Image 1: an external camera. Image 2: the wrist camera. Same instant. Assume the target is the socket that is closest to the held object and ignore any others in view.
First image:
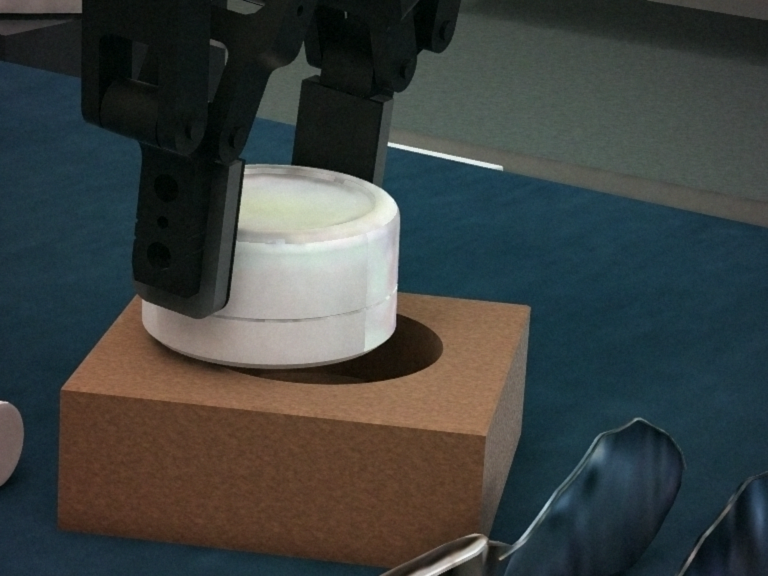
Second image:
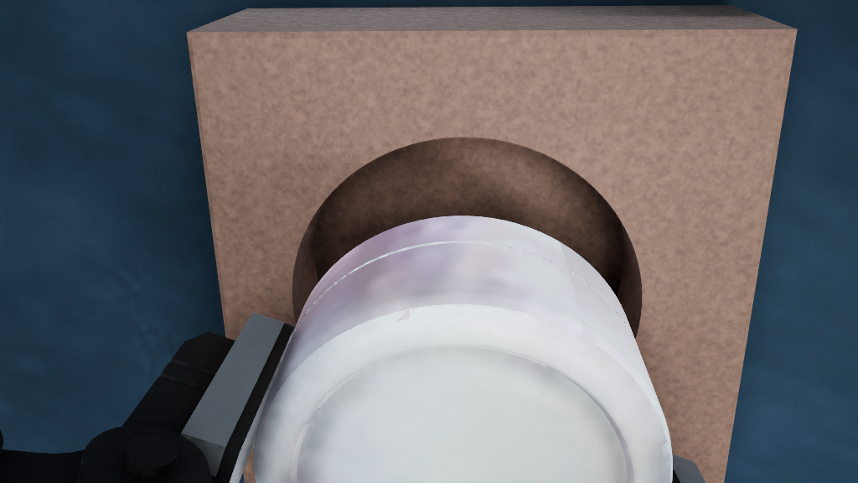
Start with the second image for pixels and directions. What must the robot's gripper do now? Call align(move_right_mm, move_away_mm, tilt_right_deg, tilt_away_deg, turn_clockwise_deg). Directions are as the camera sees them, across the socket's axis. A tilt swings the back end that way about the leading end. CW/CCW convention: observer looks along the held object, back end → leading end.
align(-0.2, -11.3, -1, -1, 0)
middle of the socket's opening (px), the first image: (315, 340)
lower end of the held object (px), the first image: (269, 326)
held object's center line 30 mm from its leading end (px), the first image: (272, 204)
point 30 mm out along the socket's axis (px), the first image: (321, 217)
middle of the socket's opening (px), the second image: (464, 307)
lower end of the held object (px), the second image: (461, 369)
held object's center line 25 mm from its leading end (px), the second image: (460, 462)
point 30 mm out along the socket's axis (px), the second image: (458, 407)
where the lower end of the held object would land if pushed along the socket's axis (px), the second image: (462, 363)
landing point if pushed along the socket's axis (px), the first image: (268, 334)
